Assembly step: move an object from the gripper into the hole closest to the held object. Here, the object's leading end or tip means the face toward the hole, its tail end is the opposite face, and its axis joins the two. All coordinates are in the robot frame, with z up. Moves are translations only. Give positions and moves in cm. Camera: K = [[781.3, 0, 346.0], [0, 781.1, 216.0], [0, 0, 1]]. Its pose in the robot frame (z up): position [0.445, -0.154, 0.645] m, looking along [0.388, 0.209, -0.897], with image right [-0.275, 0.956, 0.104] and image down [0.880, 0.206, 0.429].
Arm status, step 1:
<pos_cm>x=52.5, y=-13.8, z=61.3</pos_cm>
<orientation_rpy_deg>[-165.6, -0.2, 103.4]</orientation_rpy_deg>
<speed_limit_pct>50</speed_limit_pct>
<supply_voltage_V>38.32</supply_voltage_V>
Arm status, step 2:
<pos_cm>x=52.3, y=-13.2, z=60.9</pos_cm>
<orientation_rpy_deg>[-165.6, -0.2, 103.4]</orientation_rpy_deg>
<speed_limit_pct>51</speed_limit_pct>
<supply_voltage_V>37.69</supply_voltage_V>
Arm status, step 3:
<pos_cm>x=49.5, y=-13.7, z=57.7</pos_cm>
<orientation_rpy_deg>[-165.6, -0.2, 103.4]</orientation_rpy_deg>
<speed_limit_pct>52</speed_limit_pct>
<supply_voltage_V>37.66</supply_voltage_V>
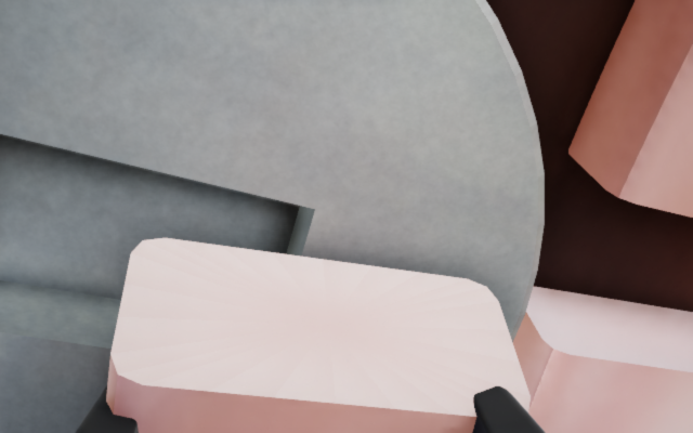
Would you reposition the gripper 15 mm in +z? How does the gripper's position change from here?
x=0.0, y=0.0, z=1.5
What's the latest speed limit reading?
52%
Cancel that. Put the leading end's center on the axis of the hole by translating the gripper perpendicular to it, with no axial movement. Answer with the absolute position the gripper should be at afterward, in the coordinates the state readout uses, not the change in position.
x=49.4, y=-15.8, z=57.7
